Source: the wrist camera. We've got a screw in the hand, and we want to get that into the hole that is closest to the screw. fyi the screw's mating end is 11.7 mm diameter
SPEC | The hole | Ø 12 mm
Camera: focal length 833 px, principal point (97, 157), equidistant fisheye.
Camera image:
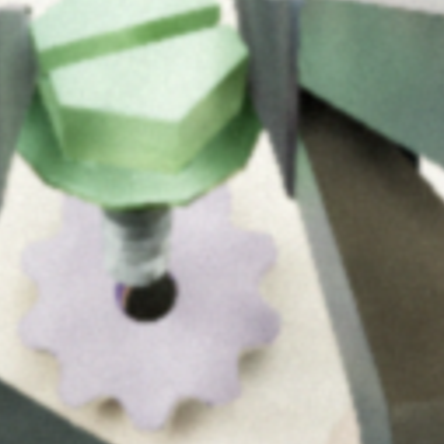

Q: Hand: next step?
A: Swing the screw's rear end 8° left and 15° down in the image, pivoting on its leading end. Shift the screw 0.6 mm right and 3.3 mm down in the image. Then push it straight in.

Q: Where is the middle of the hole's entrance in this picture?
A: (146, 291)

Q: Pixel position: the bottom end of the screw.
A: (133, 261)

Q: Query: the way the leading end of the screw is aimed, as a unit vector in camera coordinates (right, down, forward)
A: [0.04, 0.58, 0.82]

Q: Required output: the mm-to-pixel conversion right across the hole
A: 5.2

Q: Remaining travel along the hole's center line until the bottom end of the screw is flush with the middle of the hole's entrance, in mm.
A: Hard to tell from nearly end-on: probably 8 to 25 mm. A side view would help.

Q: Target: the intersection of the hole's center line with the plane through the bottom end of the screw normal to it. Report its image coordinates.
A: (137, 279)

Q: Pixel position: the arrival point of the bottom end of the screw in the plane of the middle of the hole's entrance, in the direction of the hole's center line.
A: (142, 275)
